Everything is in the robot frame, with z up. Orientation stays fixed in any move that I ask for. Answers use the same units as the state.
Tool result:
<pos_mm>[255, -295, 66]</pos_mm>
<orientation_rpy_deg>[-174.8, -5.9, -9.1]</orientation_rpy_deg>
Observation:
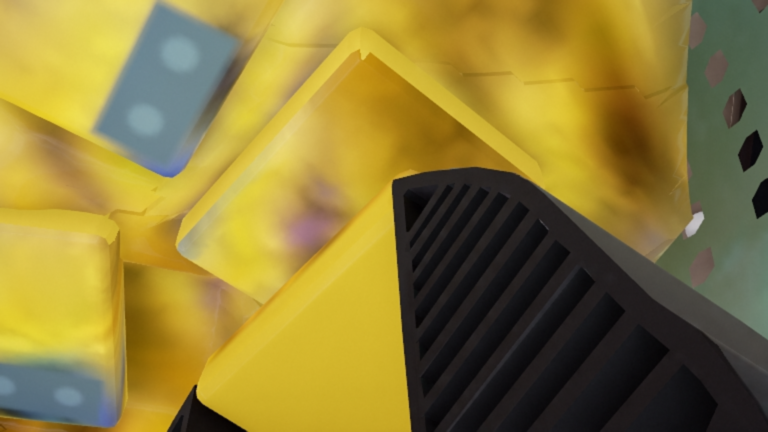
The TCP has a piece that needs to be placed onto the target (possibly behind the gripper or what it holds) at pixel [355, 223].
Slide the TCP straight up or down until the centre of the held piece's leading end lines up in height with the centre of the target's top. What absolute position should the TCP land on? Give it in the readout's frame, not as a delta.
[255, -295, 49]

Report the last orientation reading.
[-174.8, -5.9, -9.1]
